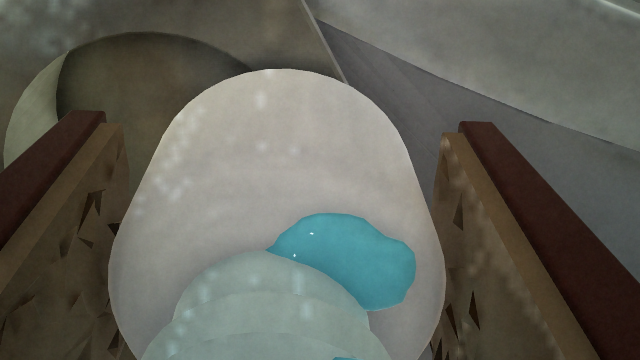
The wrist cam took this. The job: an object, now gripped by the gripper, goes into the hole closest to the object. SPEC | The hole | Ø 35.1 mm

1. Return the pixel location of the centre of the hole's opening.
[157, 178]
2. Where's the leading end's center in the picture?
[283, 196]
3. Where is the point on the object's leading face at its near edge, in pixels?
[300, 69]
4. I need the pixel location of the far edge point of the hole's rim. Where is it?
[151, 300]
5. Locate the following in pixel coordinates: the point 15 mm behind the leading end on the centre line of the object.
[279, 264]
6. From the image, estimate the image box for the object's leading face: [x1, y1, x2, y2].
[151, 68, 413, 305]
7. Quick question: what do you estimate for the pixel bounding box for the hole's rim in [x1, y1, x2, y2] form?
[4, 32, 302, 300]
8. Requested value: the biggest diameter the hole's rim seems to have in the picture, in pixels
302 px
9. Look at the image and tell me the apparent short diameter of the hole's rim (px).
266 px
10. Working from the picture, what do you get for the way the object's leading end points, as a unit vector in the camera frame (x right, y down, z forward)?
[-0.03, -0.42, 0.91]
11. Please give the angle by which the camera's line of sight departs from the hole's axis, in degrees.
25 degrees
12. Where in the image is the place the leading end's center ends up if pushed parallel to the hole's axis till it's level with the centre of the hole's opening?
[281, 183]
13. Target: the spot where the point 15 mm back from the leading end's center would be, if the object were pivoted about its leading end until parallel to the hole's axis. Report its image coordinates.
[290, 263]
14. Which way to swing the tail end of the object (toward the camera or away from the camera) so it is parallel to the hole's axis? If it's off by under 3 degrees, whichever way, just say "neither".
neither
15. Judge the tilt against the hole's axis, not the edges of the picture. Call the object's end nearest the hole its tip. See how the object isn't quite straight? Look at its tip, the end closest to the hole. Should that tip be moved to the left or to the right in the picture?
Left
